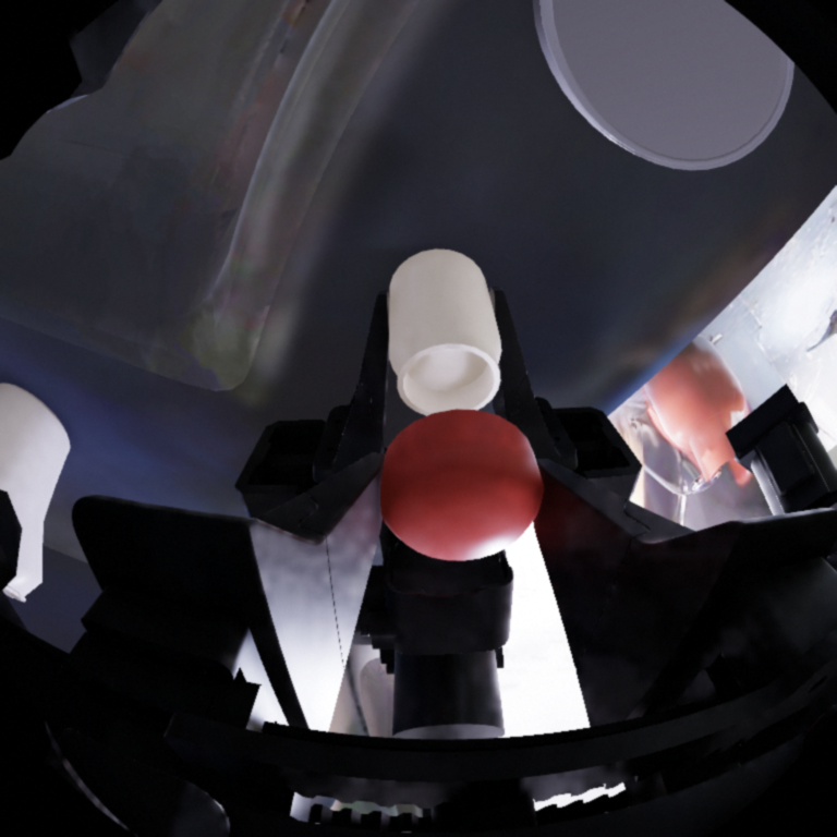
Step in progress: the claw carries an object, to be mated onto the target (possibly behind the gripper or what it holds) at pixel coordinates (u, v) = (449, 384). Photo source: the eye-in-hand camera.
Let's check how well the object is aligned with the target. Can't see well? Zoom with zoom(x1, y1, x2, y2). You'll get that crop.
zoom(290, 280, 590, 580)
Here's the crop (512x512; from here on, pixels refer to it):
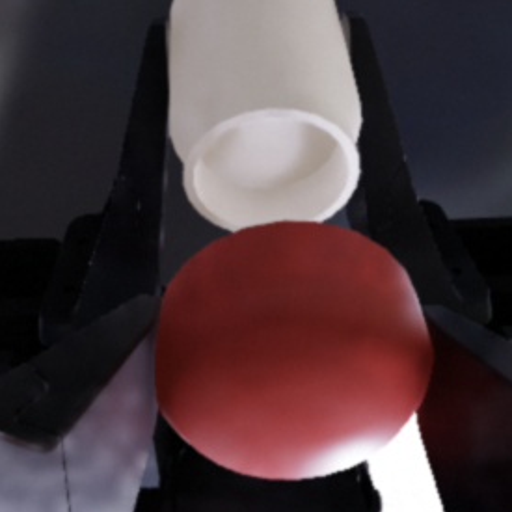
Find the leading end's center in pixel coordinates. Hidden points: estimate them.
(289, 330)
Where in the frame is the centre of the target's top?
(272, 178)
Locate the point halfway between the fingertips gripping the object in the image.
(275, 331)
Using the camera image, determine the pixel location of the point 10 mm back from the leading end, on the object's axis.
(292, 375)
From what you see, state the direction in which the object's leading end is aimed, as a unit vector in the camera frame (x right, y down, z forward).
[0.02, -0.56, 0.83]
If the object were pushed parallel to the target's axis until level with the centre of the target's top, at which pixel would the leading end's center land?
(272, 178)
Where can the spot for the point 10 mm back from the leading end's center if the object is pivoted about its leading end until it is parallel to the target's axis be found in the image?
(294, 385)
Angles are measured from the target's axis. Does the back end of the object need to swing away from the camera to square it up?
Yes
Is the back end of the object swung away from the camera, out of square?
No
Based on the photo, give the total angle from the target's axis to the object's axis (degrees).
15
